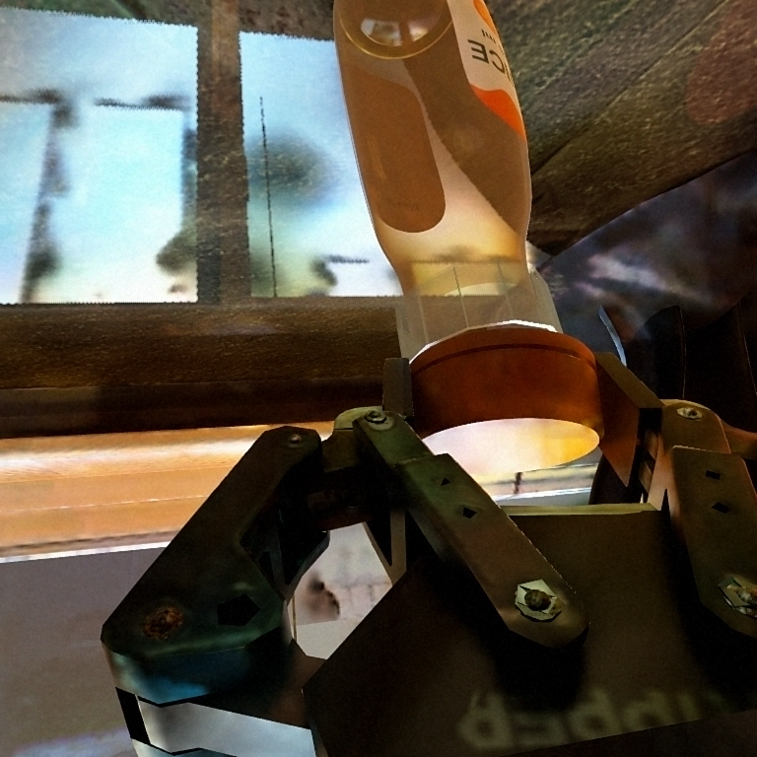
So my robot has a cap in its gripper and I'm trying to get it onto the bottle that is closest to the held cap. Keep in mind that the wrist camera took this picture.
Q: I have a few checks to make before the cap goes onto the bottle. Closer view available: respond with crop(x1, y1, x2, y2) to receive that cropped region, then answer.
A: crop(340, 240, 680, 580)
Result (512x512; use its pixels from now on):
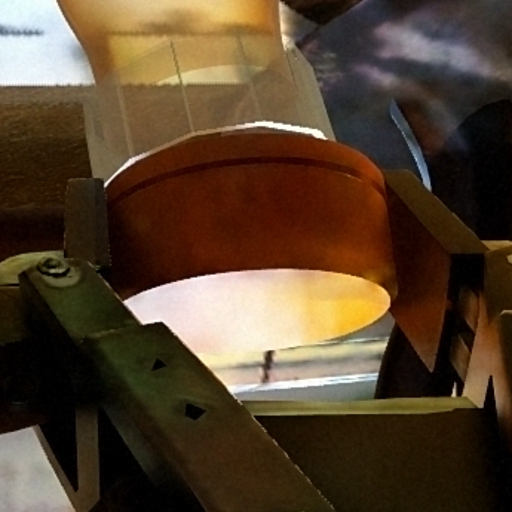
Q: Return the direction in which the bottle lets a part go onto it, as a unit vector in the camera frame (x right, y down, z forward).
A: [-0.13, -0.89, 0.44]
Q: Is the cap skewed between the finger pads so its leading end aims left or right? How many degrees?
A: Right, 1°
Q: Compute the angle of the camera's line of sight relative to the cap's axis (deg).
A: 64°
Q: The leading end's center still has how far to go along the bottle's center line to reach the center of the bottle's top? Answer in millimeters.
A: 3.8 mm
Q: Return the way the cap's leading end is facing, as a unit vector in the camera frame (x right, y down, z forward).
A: [0.00, -0.90, 0.43]
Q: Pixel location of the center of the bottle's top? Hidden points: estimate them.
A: [215, 188]
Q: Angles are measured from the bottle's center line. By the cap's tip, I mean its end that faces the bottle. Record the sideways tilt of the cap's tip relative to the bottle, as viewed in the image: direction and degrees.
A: Right, 7°
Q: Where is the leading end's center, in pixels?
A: [235, 200]
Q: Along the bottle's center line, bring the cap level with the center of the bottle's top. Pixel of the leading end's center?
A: [231, 183]
